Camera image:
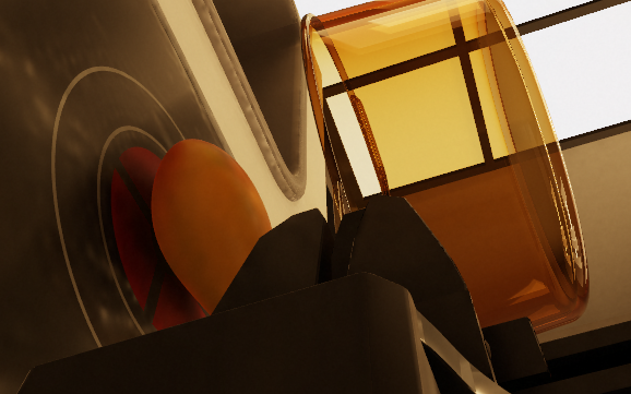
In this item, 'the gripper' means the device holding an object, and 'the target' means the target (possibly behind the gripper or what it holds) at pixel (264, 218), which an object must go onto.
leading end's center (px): [365, 196]
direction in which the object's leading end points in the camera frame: [-0.94, 0.29, 0.18]
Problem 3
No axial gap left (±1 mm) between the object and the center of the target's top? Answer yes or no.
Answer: no
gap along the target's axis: 25 mm
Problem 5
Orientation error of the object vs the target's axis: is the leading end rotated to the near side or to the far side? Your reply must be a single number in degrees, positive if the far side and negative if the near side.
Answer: 0
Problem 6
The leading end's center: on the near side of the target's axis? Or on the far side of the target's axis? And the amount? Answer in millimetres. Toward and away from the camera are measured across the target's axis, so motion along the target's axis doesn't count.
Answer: 2 mm to the near side
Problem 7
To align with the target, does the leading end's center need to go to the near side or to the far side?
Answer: far side
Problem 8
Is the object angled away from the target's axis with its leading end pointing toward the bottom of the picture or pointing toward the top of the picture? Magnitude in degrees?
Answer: 1° down
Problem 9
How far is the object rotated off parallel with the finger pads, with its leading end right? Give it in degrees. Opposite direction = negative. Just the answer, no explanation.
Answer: -90
